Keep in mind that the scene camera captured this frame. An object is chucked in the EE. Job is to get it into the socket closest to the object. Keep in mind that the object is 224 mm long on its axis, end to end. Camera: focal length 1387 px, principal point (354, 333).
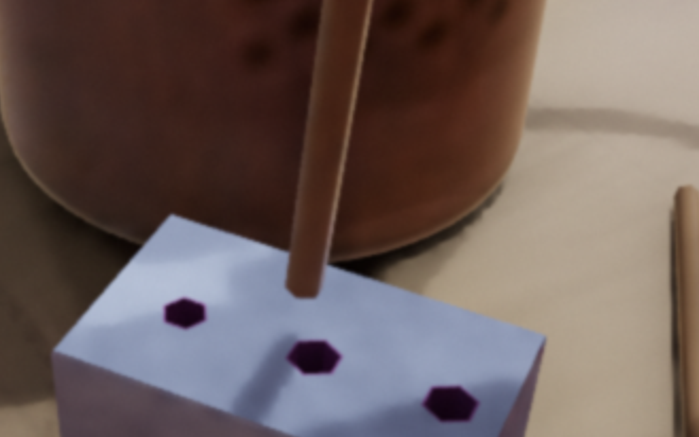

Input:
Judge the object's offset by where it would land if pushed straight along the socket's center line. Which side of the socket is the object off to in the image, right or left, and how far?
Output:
Left, 1.9 mm
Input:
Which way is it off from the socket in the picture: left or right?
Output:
Left
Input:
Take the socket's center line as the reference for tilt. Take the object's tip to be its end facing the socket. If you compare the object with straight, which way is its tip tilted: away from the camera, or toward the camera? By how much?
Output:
Toward the camera, 3 degrees
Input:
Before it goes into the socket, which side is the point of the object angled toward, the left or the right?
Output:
It's angled toward the left.
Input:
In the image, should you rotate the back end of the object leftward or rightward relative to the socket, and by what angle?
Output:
Leftward, 4°
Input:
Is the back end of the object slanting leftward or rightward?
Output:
It slants rightward.
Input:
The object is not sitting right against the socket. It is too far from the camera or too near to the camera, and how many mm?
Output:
Too far from the camera, by 4.5 mm.
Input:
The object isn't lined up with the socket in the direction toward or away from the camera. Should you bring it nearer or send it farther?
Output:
Nearer
